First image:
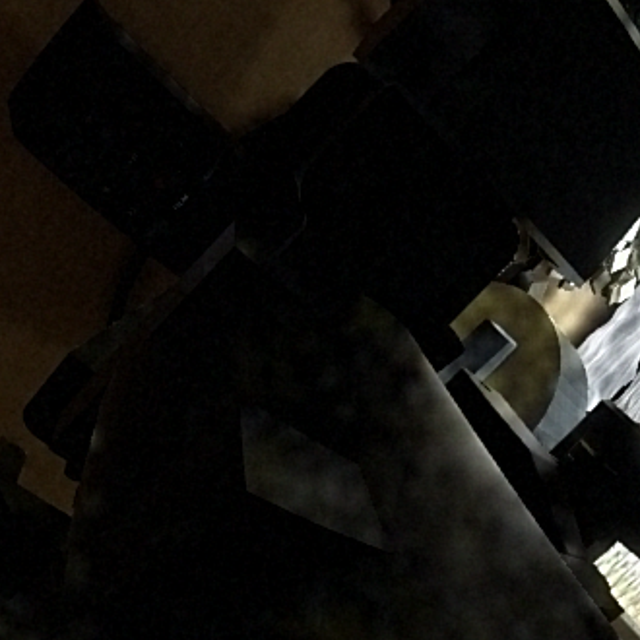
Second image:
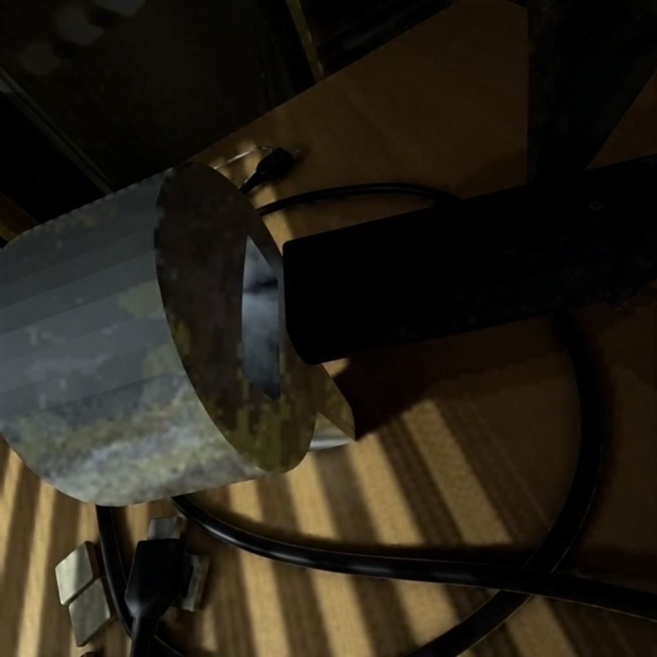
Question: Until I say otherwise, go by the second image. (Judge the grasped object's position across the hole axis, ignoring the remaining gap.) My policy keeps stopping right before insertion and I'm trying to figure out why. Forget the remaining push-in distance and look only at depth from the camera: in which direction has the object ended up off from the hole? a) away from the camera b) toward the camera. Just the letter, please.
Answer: a
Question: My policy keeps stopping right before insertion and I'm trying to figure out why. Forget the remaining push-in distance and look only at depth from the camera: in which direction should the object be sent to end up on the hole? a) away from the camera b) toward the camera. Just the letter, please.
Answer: b
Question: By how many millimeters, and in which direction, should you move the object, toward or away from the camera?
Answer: 17 mm toward the camera
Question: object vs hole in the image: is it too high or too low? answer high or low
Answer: high
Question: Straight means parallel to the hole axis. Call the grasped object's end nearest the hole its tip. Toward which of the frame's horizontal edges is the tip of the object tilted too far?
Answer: Toward the top edge
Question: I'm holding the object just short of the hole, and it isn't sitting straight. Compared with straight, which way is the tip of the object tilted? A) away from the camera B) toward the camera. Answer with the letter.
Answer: B
